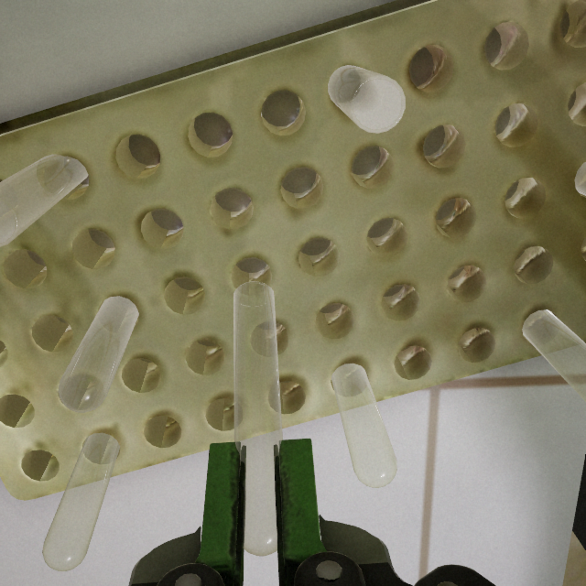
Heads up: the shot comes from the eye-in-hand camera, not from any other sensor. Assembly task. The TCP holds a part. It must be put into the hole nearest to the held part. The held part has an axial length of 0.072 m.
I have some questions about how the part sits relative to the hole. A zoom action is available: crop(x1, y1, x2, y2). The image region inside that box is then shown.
crop(170, 190, 370, 390)
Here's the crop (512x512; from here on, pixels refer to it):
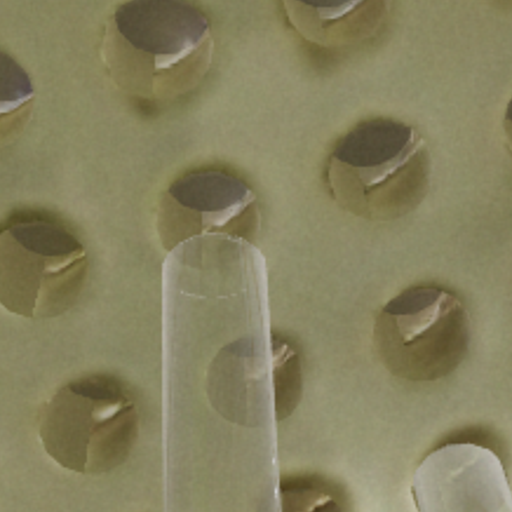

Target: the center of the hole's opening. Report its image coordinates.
(208,221)

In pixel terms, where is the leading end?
(214,266)

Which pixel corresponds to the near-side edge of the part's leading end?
(214,230)

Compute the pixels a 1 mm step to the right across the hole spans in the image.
8.6

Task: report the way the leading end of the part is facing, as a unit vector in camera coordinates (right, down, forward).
[-0.06, -0.75, 0.66]

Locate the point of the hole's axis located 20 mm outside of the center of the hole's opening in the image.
(209,284)

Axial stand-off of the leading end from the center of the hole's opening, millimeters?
14.6 mm

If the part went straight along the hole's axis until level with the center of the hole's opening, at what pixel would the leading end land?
(213,221)

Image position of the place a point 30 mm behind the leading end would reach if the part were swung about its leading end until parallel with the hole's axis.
(216,382)

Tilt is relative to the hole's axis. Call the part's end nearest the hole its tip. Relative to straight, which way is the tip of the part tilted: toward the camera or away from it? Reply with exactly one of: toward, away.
toward

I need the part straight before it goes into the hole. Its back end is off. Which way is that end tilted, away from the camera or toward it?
Away from the camera.

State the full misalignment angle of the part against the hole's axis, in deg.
27.5°
